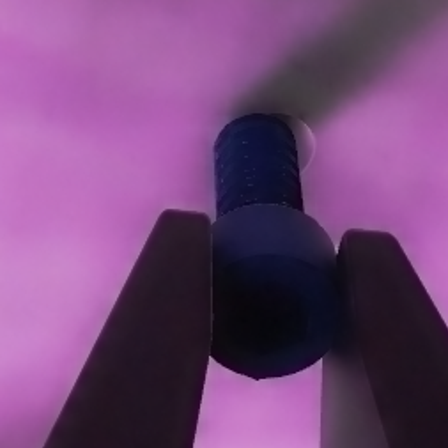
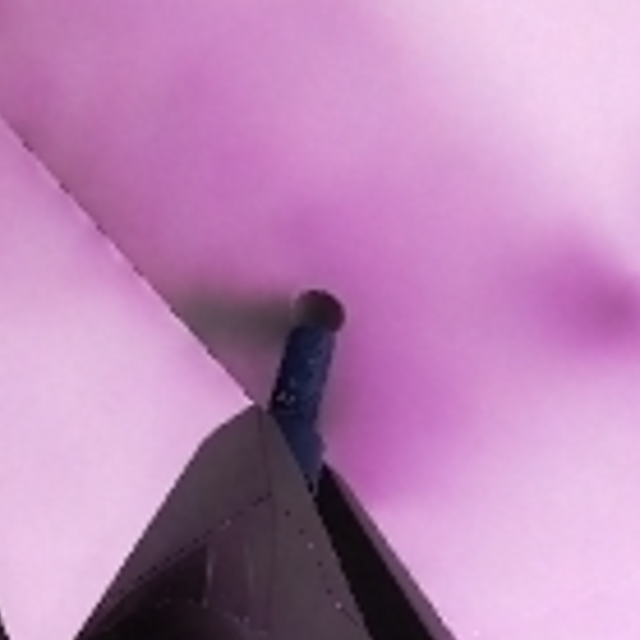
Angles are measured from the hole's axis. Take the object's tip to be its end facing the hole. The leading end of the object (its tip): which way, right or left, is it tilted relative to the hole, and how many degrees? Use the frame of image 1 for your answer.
Right, 7°
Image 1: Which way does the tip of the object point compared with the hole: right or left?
Right
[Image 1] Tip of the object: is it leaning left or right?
Right.
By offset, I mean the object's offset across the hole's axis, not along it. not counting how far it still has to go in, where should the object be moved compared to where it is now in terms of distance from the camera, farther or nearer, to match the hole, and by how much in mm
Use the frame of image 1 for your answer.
farther, 3.3 mm
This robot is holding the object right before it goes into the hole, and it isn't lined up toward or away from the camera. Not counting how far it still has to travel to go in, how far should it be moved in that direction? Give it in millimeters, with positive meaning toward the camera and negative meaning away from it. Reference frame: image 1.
-3.3 mm
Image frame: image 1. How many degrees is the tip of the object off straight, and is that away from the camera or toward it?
11°, away from the camera
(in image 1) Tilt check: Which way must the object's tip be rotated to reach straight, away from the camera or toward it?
The tip must be rotated 11° toward the camera.
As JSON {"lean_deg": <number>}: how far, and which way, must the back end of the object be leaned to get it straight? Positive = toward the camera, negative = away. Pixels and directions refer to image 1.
{"lean_deg": -11}
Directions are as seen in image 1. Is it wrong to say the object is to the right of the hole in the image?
Yes
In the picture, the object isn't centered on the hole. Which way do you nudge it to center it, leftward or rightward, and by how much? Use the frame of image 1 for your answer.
Rightward, 1.2 mm
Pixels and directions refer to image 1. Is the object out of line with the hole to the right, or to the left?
left
